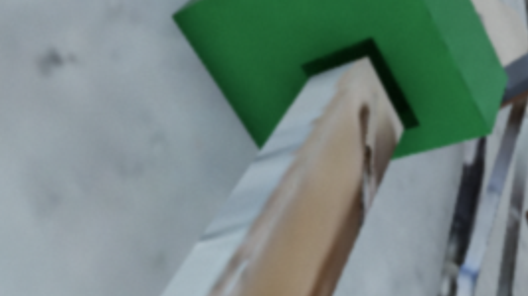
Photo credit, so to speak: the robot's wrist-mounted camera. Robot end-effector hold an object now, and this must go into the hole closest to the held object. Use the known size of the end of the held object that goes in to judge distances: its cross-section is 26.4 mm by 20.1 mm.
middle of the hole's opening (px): (359, 95)
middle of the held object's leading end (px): (357, 101)
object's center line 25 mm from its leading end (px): (331, 143)
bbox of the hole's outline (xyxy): [300, 36, 420, 146]
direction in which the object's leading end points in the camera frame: [0.43, -0.56, 0.71]
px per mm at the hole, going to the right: 3.2
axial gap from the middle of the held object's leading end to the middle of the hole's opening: 1.1 mm
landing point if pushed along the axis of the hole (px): (358, 100)
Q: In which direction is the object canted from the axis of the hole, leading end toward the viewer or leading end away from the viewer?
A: away
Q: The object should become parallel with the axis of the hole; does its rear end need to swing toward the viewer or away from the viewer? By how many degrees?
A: 3° away
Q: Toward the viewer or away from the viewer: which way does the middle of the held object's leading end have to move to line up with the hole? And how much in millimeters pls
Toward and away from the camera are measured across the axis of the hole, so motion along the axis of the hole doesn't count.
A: 1.8 mm toward
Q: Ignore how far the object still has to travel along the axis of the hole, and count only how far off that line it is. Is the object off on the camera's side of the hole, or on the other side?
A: the other side
